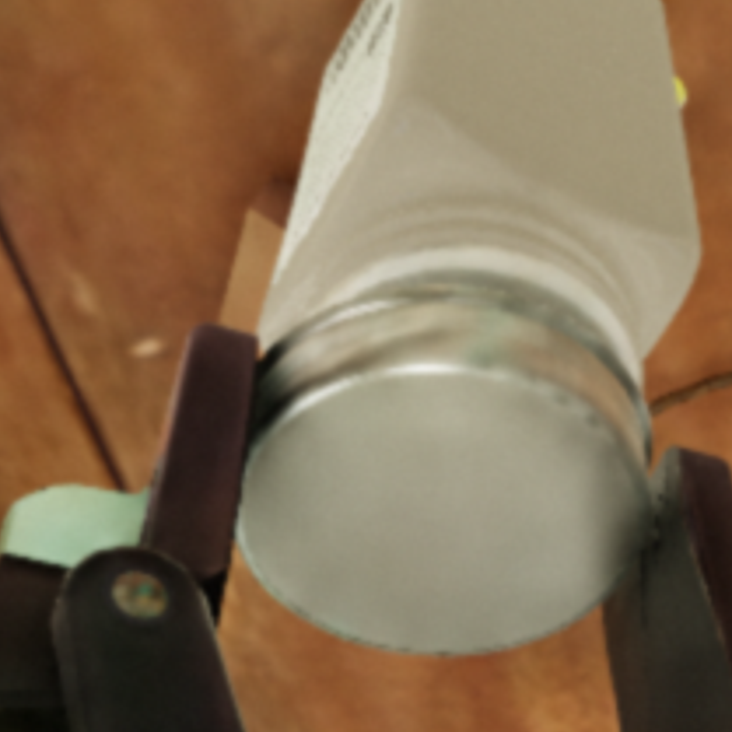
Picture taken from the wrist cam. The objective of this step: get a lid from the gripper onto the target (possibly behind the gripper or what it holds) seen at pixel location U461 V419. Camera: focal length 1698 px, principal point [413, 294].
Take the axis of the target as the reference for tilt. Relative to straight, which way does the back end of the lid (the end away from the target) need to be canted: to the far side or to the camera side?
Camera side

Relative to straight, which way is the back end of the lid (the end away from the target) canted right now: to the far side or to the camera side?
Far side

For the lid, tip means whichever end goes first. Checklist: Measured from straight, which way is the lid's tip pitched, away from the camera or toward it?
The tip is pitched 6° toward the camera.

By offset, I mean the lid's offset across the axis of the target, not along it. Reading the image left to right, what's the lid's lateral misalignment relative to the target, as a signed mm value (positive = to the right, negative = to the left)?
-1.9 mm

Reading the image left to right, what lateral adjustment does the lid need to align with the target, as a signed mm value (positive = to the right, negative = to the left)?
+1.9 mm

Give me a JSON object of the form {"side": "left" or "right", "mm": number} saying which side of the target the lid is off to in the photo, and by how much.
{"side": "left", "mm": 1.9}

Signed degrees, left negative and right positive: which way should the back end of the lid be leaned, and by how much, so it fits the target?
-3°
